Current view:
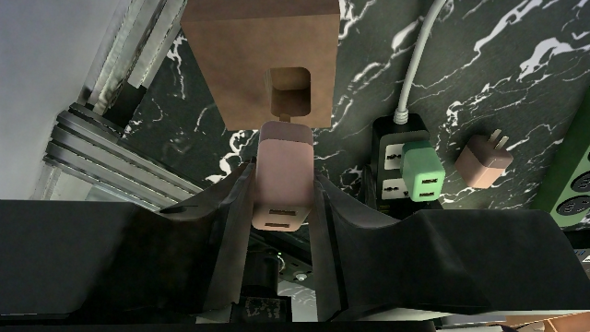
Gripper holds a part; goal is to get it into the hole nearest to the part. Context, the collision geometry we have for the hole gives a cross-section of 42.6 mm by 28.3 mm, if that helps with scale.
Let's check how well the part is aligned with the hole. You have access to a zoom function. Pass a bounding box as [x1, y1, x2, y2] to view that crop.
[140, 0, 400, 260]
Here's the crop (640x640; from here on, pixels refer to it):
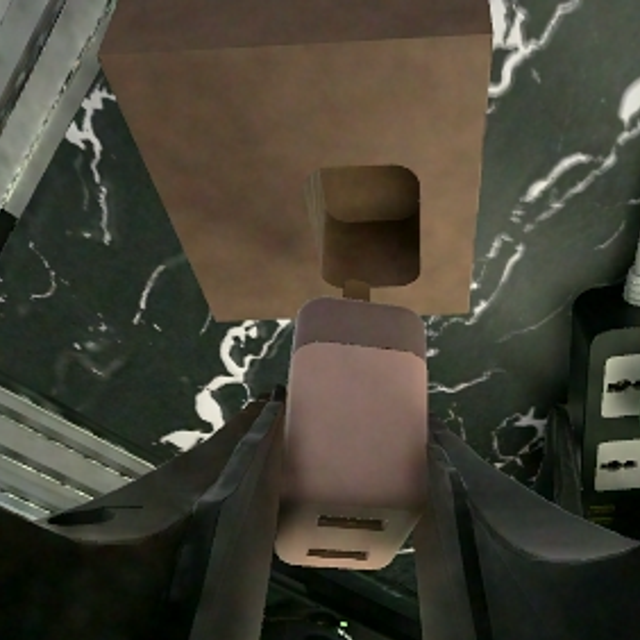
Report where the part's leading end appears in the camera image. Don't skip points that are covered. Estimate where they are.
[352, 299]
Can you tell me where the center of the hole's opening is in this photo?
[366, 233]
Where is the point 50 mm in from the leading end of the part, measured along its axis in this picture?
[346, 488]
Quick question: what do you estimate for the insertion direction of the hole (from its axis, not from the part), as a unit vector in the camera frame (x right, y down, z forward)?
[0.01, -0.86, 0.50]
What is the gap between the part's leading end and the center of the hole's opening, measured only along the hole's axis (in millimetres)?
22.5 mm
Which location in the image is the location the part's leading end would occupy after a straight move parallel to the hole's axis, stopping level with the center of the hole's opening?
[355, 232]
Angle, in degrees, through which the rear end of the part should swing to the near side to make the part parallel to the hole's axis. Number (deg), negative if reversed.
-1
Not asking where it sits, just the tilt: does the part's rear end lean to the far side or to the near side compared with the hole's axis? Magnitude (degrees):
Near side, 1 degree
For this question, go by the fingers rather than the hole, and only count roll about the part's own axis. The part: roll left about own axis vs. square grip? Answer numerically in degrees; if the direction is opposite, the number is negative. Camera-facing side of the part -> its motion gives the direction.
-9
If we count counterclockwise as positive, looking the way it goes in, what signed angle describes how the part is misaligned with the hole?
-15°
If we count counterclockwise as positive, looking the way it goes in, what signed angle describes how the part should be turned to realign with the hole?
15°
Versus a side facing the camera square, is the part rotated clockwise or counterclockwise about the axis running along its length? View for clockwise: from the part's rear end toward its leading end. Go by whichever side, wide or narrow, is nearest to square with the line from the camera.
Clockwise
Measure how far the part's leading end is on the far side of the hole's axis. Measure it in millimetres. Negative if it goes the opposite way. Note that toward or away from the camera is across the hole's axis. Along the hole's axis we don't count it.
-0.2
